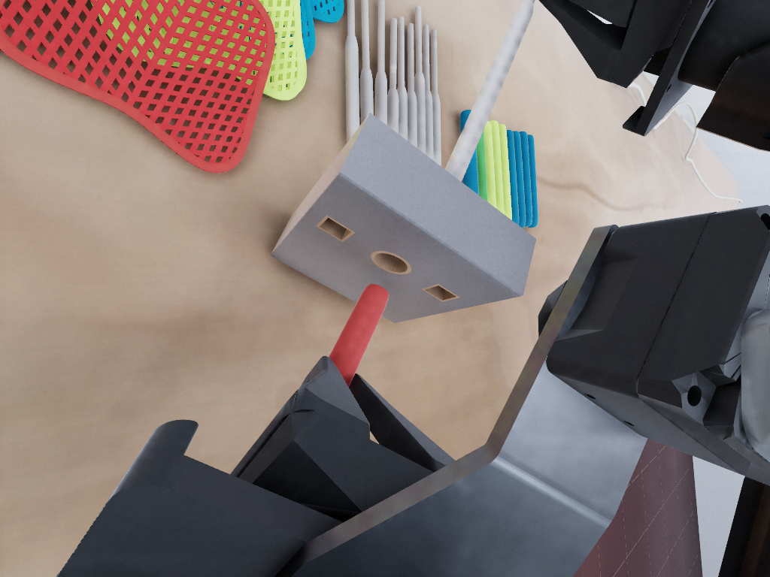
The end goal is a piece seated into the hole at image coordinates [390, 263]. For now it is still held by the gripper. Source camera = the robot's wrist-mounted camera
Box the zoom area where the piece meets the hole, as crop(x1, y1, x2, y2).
crop(300, 220, 490, 410)
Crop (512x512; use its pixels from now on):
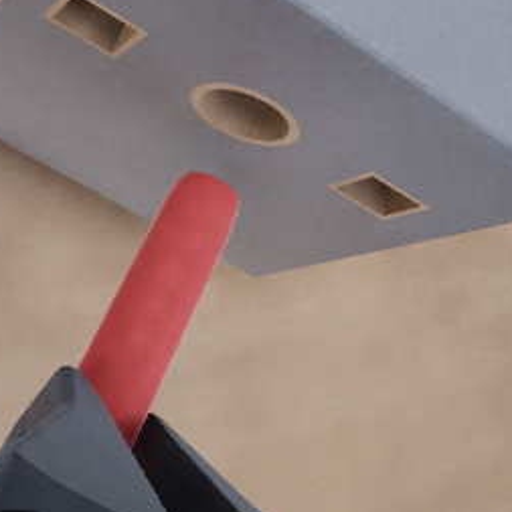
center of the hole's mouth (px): (244, 115)
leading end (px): (211, 188)
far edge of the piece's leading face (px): (206, 201)
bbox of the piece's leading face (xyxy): [180, 168, 241, 207]
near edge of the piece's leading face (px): (216, 175)
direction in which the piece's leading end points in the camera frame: [0.39, -0.82, 0.42]
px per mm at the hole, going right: 5.8
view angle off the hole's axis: 64.3 degrees
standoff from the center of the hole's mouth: 10.4 mm
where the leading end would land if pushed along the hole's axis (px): (230, 139)

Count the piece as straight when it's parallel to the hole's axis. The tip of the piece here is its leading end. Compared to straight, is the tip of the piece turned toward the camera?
No

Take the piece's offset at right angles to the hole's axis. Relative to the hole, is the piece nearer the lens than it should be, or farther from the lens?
Farther

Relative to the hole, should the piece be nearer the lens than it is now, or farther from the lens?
Nearer

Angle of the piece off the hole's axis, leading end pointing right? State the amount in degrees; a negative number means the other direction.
3.9
